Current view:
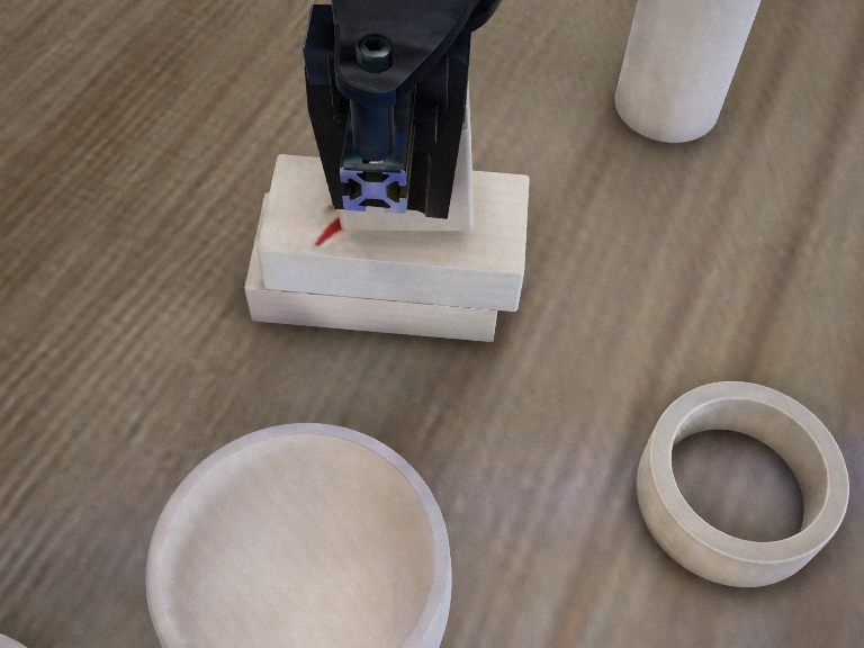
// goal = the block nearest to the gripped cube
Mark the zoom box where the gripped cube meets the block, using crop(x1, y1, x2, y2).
crop(100, 0, 570, 470)
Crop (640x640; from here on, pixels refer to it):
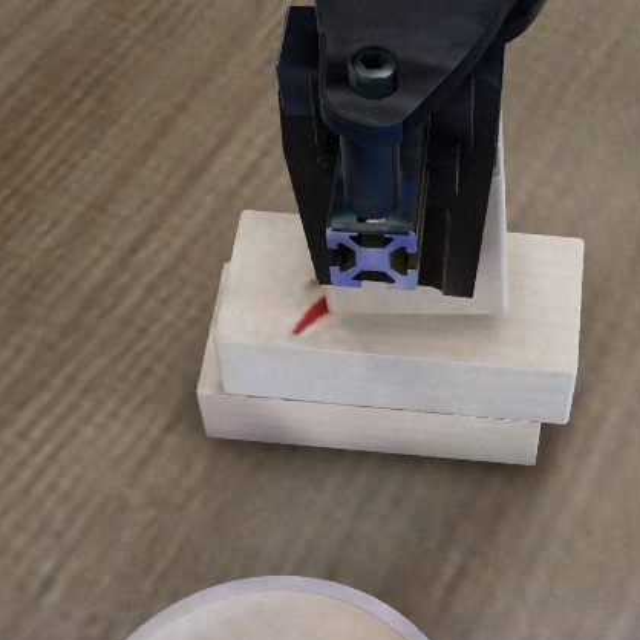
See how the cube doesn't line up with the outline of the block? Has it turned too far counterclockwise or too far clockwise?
counterclockwise
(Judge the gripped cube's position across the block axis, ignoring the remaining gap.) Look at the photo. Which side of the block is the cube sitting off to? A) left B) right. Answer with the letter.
B
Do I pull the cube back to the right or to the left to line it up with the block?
left
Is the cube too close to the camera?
No.
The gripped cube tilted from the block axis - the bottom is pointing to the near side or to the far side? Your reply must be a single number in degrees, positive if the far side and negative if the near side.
0
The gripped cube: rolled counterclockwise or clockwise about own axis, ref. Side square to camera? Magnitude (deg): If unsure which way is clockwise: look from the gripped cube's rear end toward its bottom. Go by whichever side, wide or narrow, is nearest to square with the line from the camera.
clockwise, 8 degrees
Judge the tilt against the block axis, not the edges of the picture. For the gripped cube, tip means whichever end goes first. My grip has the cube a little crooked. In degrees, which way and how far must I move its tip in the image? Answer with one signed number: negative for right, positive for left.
5°
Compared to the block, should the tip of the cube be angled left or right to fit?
Left.
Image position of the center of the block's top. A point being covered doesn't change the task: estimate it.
[403, 286]
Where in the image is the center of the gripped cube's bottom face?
[419, 249]
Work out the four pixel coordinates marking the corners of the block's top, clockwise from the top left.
[241, 206], [585, 236], [578, 373], [209, 340]
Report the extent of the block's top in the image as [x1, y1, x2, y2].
[209, 206, 585, 373]
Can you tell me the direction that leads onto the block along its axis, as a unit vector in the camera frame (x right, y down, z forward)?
[-0.03, 0.54, 0.84]
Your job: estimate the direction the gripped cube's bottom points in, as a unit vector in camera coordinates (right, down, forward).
[0.06, 0.55, 0.84]
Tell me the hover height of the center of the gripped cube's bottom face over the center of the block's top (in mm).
3.5 mm
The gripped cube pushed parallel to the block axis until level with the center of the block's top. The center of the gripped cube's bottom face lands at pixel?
[419, 262]
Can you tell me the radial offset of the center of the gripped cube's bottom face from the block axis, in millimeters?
5.9 mm
